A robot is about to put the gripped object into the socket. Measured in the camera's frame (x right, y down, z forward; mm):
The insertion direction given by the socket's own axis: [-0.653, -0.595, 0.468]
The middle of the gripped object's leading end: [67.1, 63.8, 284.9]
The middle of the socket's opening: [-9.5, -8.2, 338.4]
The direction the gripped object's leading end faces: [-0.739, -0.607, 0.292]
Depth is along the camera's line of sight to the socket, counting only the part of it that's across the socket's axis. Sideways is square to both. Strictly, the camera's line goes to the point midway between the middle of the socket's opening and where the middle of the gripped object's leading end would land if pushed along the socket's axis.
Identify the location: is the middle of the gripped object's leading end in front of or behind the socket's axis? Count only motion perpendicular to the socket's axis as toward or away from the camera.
behind
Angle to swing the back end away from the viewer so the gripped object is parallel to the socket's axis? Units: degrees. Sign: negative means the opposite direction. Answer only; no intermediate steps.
-10.9
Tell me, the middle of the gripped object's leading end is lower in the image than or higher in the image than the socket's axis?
lower
